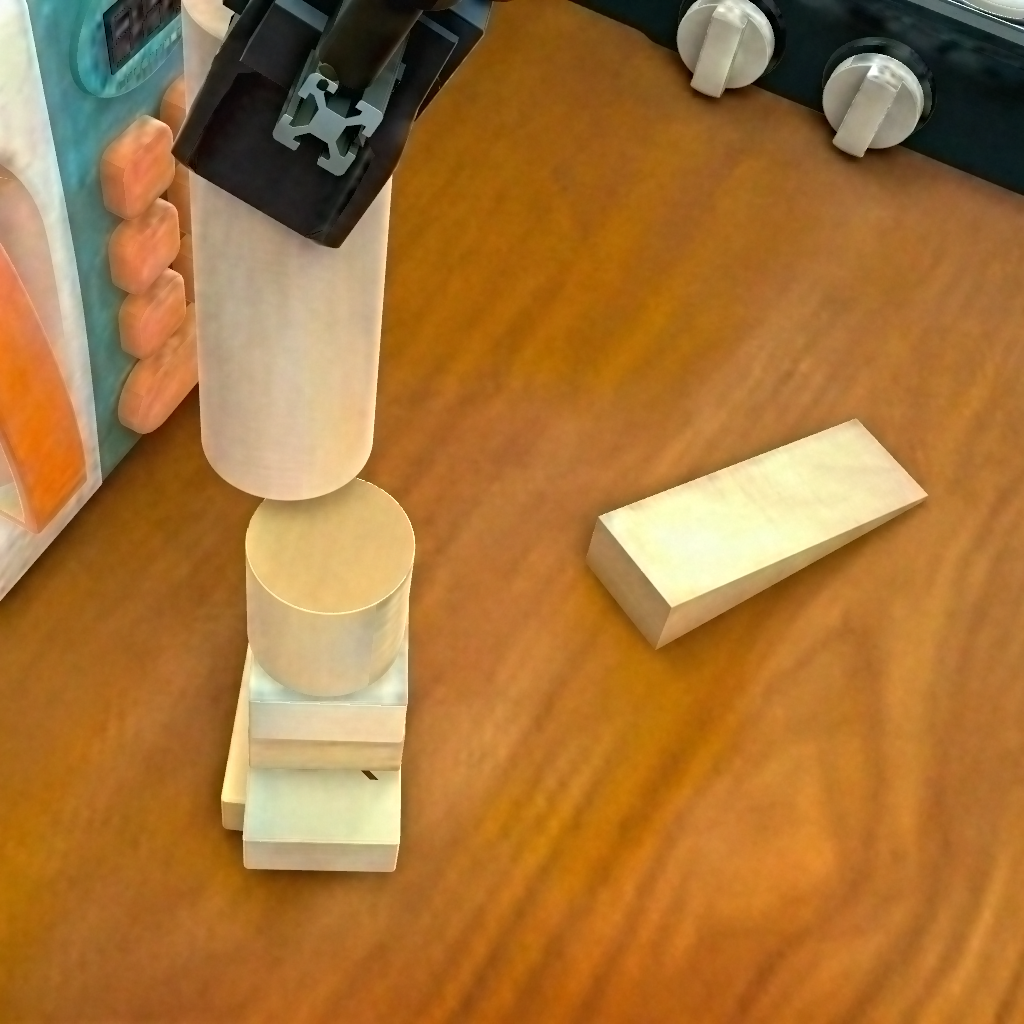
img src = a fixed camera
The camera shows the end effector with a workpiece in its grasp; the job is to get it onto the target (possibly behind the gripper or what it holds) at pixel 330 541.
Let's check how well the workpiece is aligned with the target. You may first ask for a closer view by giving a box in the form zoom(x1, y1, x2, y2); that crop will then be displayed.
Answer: zoom(40, 150, 600, 710)
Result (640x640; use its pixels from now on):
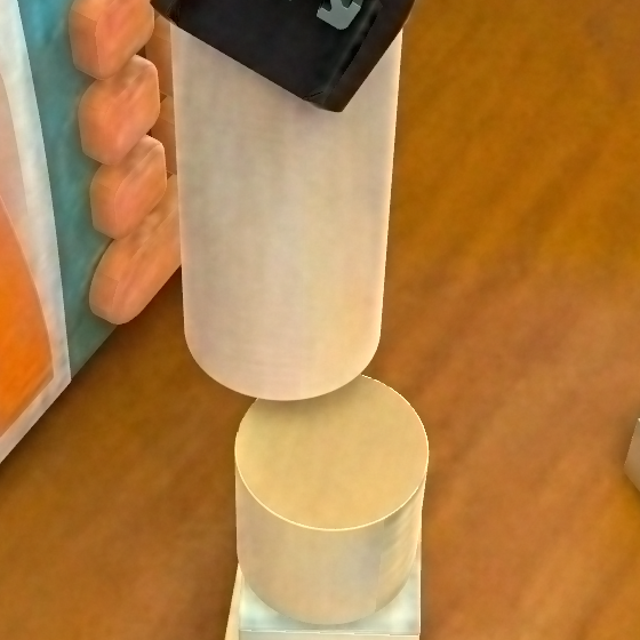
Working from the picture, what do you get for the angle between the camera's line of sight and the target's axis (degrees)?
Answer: 33.9
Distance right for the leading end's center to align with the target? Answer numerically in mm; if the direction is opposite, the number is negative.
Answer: +8.1
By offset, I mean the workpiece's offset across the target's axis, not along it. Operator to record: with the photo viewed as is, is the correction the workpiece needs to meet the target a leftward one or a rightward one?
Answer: Rightward
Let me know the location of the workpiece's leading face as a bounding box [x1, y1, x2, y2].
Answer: [184, 259, 379, 402]
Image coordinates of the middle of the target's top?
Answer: (332, 447)
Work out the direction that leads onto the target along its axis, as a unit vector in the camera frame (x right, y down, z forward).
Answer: [-0.12, 0.57, 0.81]
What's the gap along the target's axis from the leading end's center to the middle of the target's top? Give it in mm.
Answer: 8.1 mm
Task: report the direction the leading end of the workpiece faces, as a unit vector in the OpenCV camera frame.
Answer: [-0.12, 0.64, 0.76]
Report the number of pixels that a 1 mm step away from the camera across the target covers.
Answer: 5.4
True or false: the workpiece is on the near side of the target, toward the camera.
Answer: False
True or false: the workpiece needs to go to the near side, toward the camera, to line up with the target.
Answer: True
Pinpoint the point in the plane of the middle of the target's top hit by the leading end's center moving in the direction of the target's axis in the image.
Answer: (282, 359)
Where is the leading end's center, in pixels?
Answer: (283, 328)
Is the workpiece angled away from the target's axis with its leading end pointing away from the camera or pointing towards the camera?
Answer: Towards
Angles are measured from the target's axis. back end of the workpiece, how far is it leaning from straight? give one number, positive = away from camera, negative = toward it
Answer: +4.9°
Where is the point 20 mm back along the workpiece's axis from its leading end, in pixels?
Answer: (284, 235)
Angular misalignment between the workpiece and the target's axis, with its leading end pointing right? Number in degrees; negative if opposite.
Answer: +0.1
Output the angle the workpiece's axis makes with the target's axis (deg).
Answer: 4.9
